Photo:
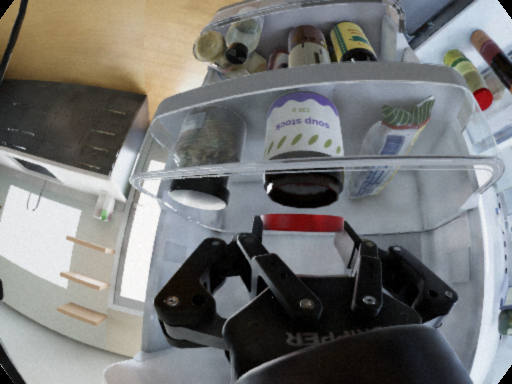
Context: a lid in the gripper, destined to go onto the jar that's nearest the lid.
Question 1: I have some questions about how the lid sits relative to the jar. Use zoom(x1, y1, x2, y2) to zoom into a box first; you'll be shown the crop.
zoom(210, 130, 340, 260)
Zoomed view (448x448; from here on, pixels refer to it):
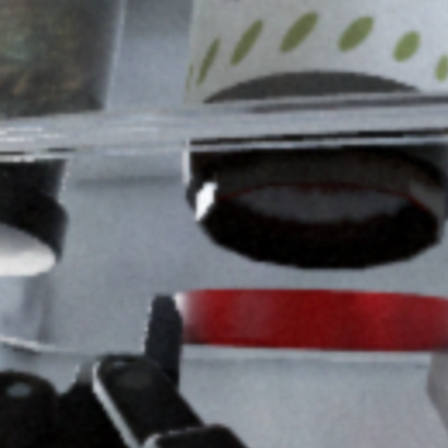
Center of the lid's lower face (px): [318, 301]
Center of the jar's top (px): [321, 233]
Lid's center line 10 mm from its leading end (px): [316, 346]
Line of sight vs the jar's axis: 70 degrees
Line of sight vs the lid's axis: 86 degrees
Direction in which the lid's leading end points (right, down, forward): [0.06, -0.98, 0.18]
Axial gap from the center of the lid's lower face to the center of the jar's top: 16 mm
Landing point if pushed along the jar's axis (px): [321, 234]
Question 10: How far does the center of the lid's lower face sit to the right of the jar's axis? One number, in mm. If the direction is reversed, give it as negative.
0
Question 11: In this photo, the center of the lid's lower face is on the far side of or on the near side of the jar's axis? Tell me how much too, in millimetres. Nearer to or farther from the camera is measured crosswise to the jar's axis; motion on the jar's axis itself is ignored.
Hard to tell from this view: probably between 1 mm to the near side and 9 mm to the far side. I'd look again from closer, or from another side.
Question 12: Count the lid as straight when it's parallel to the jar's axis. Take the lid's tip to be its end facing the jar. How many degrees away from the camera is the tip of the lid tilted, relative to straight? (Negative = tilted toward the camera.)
-11°
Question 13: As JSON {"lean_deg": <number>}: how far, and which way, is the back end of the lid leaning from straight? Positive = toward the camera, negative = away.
{"lean_deg": -11}
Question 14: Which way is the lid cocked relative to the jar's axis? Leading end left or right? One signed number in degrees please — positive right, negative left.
-1
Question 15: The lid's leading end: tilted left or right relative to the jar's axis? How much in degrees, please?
Left, 1 degree
